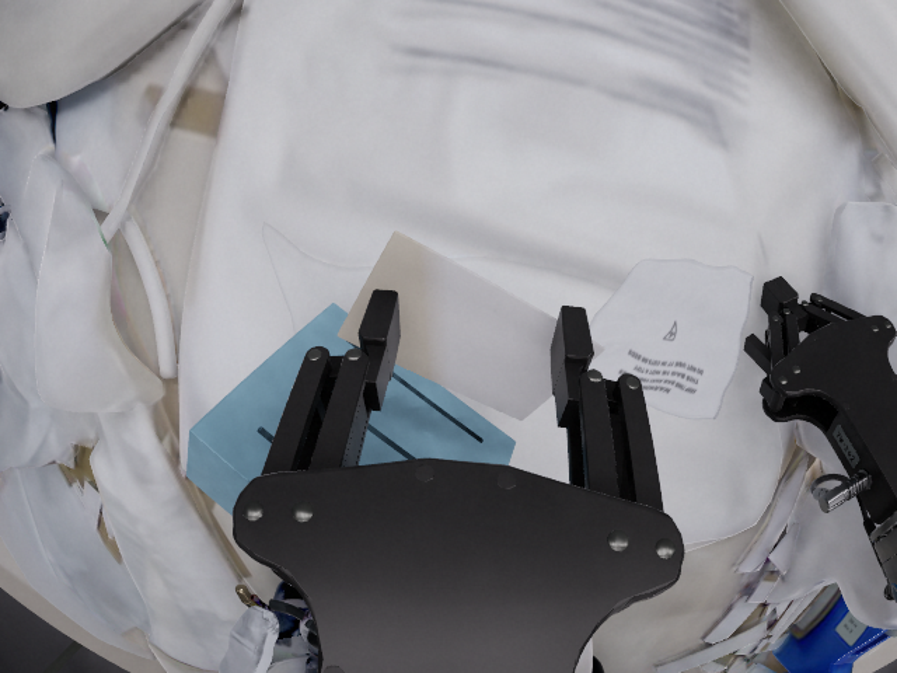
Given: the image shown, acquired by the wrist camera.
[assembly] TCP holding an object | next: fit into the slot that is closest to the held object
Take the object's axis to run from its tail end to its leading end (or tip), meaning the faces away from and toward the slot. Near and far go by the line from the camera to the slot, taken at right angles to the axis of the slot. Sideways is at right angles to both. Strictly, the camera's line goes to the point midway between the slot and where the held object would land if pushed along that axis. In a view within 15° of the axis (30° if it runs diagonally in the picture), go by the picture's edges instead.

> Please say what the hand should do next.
Roll the object 17.1° clockwise, as seen from its tail end. Shift the object 6.7 mm toward the viewer. Then slide it straight in.
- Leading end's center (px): [435, 381]
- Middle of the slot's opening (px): [383, 438]
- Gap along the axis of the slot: 34.4 mm
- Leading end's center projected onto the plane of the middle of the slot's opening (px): [393, 428]
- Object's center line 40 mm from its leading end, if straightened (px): [502, 305]
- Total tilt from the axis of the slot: 0.7°
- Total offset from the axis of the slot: 6.7 mm
